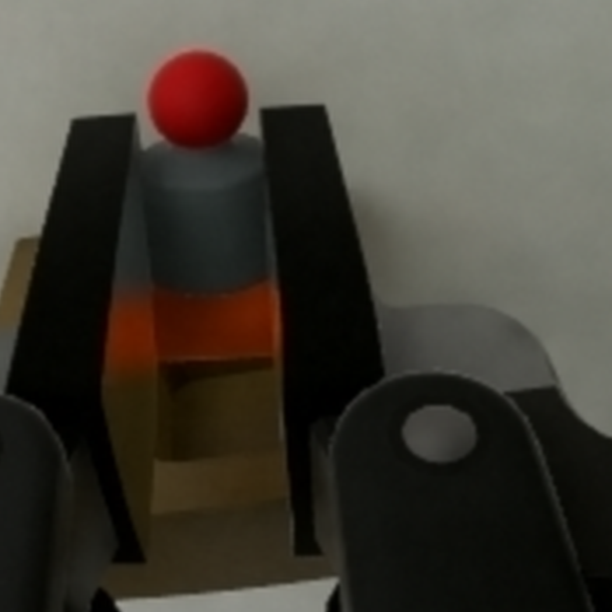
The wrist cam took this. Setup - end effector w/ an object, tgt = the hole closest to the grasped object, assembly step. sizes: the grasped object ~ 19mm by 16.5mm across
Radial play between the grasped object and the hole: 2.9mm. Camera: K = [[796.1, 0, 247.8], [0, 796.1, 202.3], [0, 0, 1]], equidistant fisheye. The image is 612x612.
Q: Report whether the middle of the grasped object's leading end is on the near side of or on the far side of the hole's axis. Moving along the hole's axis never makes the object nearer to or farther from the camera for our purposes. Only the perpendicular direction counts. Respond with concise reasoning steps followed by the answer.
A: Leading end at (217, 316), hole at (230, 380)
Gap along the axis ≈ 16.1 mm
Pushed straight in, it lands at (244, 407)
Its miss has a component of 29.8 px to the near side
Scale that way ≈ 5.67 px/mm
Offset = 29.8 / 5.67 = 5.3 mm
So: Near side
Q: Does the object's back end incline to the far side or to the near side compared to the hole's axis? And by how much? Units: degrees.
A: Far side, 5 degrees
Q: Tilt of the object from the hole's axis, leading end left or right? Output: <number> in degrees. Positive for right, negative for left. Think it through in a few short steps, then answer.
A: Leading end at (217, 316)
30 mm back along its center line: (192, 61)
If it were straight, that would be at (150, 79)
The difference has a component of 46.7 px right
At about 10.65 px/mm, that's 46.7 / 10.65 = 4.4 mm
Its back end leans asin(4.4 / 30) = 8° that way, so its leading end points left
So: -8
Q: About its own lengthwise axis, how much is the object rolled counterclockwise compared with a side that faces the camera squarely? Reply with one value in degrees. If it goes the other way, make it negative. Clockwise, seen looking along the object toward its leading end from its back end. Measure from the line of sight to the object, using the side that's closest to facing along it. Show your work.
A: Across its leading end, its midline runs from (150, 320) to (285, 312)
Square to the camera, that would run from (149, 323) to (284, 309)
So it's rolled about 4° clockwise
So: -4
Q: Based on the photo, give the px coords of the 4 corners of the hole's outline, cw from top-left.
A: (152, 328), (305, 304), (323, 441), (142, 466)
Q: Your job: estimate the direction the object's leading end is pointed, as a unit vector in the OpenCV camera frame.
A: [0.06, 0.88, 0.47]
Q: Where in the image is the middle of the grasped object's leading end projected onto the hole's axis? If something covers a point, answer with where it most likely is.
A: (203, 290)
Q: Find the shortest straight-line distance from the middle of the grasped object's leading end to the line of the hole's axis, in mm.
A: 5.3 mm
